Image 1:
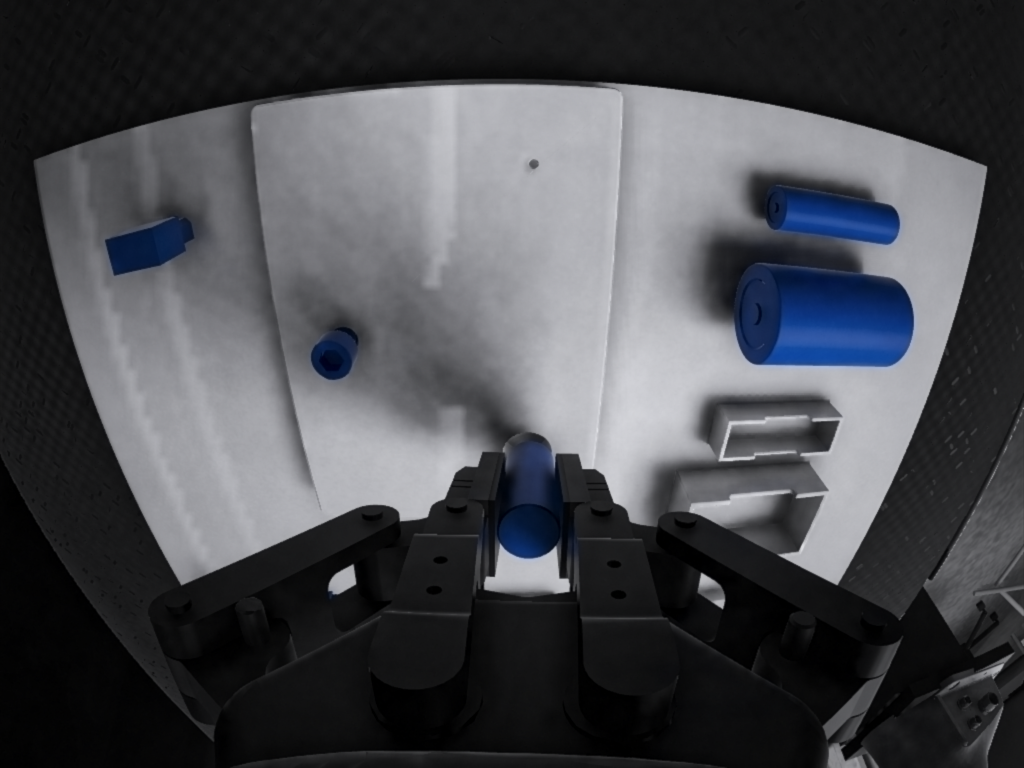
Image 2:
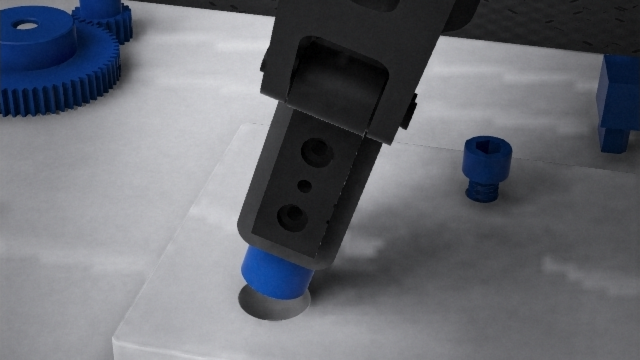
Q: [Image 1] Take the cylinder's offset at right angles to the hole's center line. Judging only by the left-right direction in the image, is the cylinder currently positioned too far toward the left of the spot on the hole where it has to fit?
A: No
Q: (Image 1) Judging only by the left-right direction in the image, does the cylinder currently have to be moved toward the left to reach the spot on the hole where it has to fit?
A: Yes
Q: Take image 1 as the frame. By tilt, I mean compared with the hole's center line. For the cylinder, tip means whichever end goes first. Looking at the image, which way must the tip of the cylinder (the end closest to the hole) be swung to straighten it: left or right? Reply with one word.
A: left
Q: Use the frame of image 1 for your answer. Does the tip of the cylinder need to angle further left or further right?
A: Further left
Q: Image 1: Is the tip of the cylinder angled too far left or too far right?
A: Too far right
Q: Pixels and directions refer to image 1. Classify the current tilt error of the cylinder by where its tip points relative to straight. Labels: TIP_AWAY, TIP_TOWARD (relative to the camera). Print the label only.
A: TIP_AWAY
